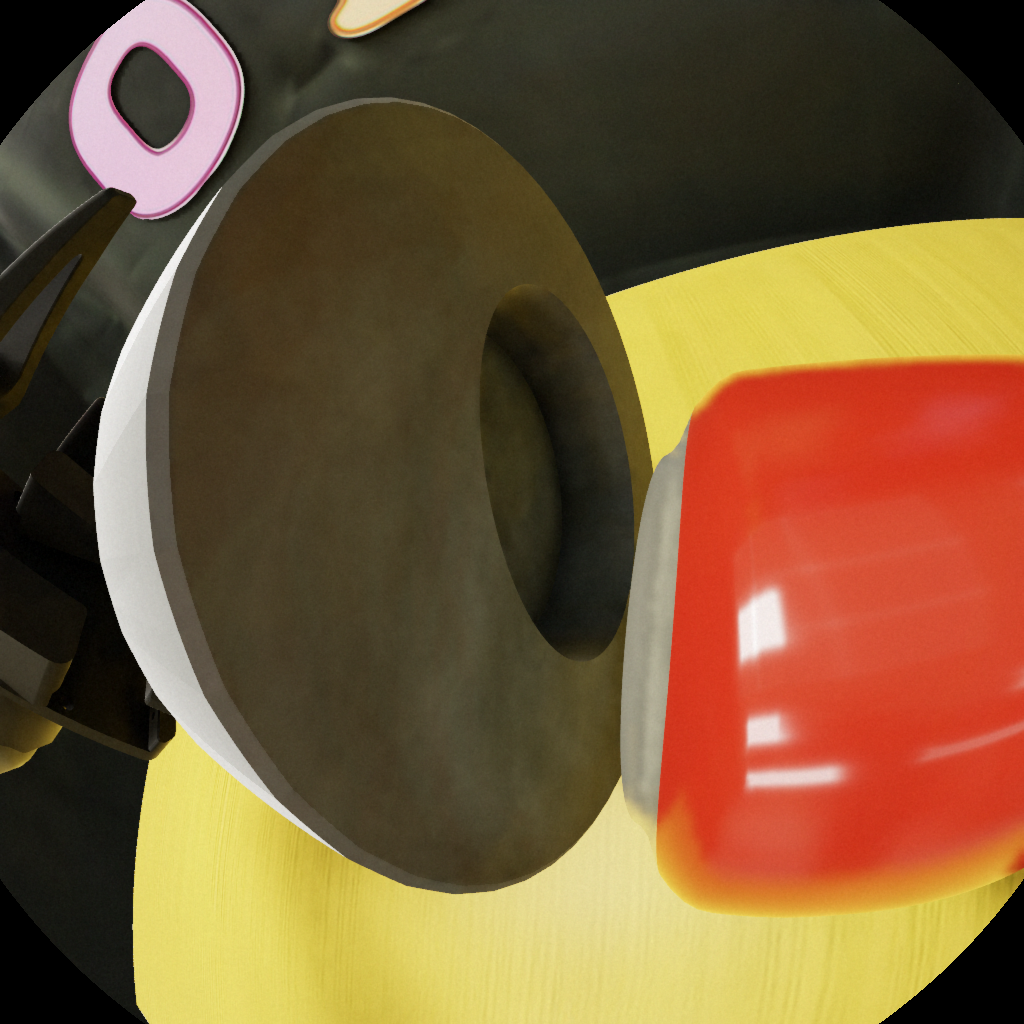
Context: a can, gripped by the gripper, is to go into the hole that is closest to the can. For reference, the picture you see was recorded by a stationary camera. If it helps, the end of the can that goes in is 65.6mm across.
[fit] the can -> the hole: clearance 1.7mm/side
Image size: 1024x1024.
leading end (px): (673, 640)
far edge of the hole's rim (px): (631, 485)
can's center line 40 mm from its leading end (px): (957, 632)
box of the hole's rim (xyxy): [480, 284, 634, 661]
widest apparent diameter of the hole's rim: 381 px
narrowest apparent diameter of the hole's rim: 143 px
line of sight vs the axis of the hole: 71.0 deg
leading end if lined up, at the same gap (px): (674, 454)
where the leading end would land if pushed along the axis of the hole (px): (559, 640)
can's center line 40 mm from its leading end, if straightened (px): (954, 611)
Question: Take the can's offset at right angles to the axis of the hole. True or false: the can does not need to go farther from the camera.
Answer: False
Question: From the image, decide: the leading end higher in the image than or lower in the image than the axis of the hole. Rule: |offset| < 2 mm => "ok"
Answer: lower
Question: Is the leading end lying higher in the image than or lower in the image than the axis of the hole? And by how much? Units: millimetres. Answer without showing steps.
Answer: lower, 27.6 mm
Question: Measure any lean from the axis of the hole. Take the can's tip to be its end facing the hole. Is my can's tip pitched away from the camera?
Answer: Yes.
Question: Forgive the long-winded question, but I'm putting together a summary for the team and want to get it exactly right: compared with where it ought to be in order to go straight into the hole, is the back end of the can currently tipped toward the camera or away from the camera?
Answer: Toward
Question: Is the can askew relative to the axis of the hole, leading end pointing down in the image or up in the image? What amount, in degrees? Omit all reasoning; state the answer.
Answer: up, 3.6 deg
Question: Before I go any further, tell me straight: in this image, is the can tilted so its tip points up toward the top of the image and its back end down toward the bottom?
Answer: Yes
